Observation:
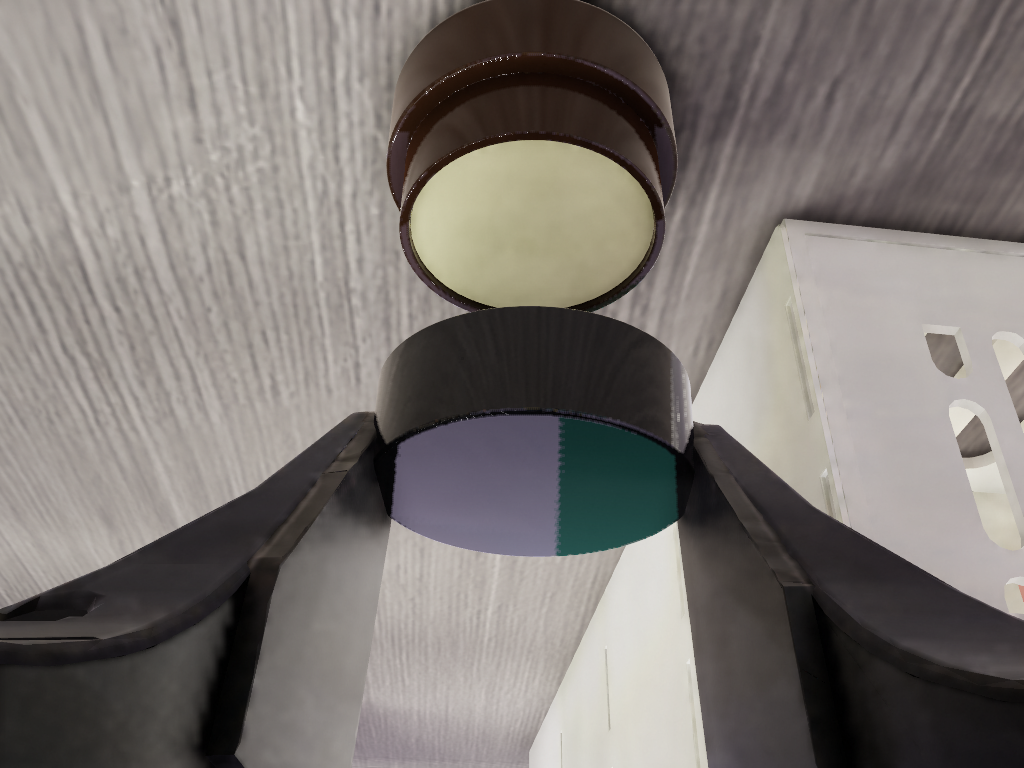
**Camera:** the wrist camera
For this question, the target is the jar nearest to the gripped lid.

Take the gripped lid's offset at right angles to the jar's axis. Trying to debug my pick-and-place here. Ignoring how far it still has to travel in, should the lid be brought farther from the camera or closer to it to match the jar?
Closer
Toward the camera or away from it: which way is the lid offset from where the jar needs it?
Away
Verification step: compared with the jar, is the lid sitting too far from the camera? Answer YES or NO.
YES
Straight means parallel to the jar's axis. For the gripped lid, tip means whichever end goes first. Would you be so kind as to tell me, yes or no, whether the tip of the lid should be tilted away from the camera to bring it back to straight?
Yes
